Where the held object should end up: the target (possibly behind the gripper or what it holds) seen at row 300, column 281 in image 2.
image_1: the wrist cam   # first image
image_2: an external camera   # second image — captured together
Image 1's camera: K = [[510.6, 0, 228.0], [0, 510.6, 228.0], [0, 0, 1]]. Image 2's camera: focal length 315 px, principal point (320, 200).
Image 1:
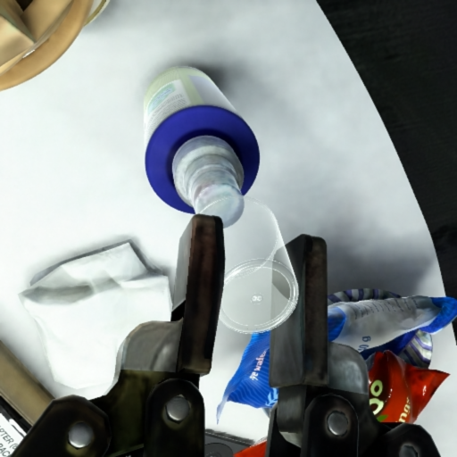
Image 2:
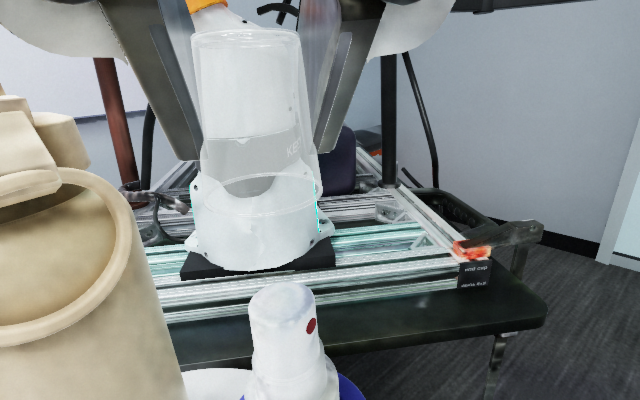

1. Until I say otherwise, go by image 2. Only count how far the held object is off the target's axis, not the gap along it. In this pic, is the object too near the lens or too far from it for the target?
Too far
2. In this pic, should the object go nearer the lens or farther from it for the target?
Nearer
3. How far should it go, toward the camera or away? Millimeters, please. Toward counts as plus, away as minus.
+2.1 mm
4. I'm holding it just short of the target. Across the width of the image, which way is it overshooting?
To the left.
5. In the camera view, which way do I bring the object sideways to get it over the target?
To the right
